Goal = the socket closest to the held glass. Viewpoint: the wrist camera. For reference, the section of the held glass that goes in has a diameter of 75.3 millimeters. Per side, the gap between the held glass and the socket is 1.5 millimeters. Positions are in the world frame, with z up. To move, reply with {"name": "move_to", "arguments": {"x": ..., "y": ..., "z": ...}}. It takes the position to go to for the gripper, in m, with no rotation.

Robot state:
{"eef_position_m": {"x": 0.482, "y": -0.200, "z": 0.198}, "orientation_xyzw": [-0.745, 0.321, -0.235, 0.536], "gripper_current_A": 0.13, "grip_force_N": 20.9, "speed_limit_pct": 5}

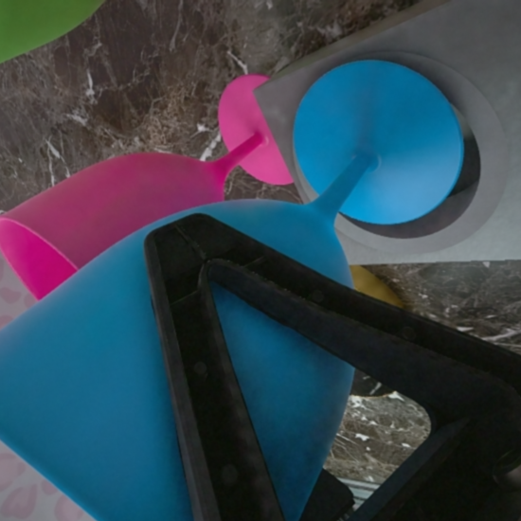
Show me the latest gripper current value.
0.13 A

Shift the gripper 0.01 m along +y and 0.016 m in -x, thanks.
{"name": "move_to", "arguments": {"x": 0.466, "y": -0.190, "z": 0.198}}

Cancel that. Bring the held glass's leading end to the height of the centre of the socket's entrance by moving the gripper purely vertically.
{"name": "move_to", "arguments": {"x": 0.482, "y": -0.200, "z": 0.193}}
